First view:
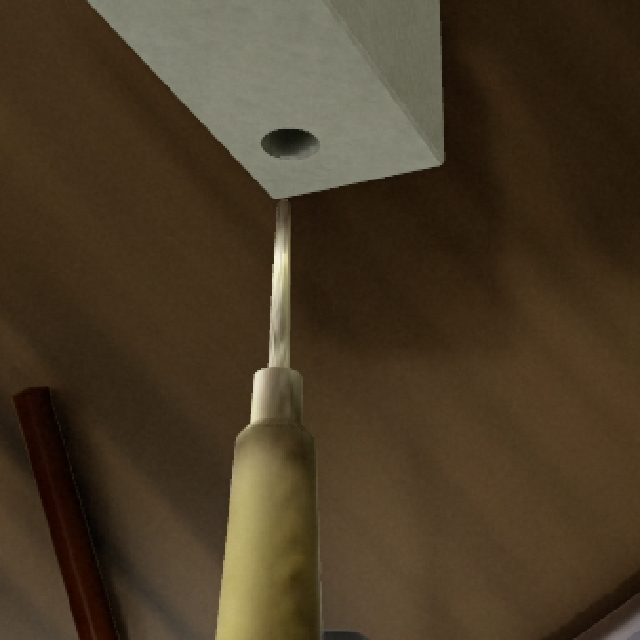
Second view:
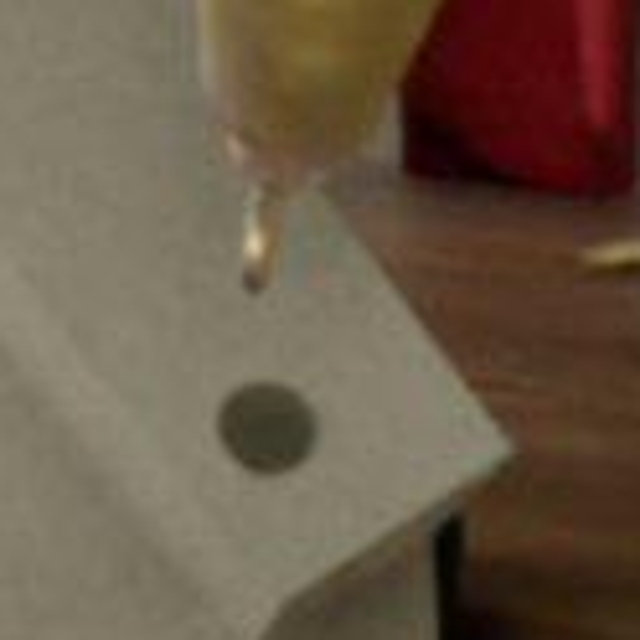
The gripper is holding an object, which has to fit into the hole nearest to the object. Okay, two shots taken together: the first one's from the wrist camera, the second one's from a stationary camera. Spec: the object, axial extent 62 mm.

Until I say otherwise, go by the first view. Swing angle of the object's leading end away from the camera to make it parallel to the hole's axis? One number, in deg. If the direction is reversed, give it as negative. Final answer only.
1
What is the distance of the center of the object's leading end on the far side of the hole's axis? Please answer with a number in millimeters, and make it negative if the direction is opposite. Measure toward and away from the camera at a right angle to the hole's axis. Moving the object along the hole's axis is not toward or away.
-6
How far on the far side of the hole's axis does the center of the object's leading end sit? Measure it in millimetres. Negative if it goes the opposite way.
-6
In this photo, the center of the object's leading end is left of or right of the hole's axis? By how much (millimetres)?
0 mm
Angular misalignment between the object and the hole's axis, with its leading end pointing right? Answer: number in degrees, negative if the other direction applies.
0
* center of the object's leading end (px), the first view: (284, 198)
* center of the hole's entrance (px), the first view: (290, 144)
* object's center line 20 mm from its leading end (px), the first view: (277, 414)
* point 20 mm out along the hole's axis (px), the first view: (286, 342)
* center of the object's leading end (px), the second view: (253, 286)
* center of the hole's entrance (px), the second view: (268, 428)
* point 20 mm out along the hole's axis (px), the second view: (306, 312)
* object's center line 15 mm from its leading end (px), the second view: (278, 169)
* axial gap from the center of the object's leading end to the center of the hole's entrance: 9 mm
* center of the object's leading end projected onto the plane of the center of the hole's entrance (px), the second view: (242, 339)
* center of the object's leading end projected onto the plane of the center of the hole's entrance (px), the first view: (286, 112)
